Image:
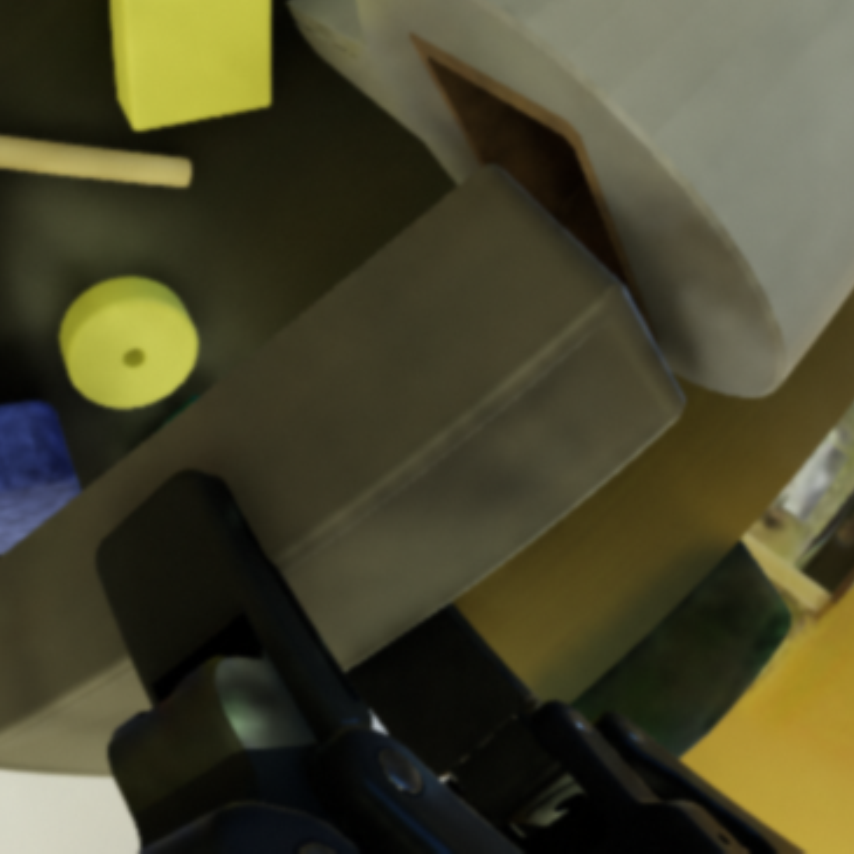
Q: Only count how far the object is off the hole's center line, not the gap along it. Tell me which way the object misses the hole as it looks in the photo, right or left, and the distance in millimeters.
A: Right, 15.2 millimeters
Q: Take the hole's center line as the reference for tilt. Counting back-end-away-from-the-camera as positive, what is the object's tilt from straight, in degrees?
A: 6.9 degrees
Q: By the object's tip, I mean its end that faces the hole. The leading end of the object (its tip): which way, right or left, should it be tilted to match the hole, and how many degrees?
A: Left, 4.2°
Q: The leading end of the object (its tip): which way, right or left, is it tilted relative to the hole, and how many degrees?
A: Right, 4.2°
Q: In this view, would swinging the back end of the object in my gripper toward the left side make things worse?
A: Yes
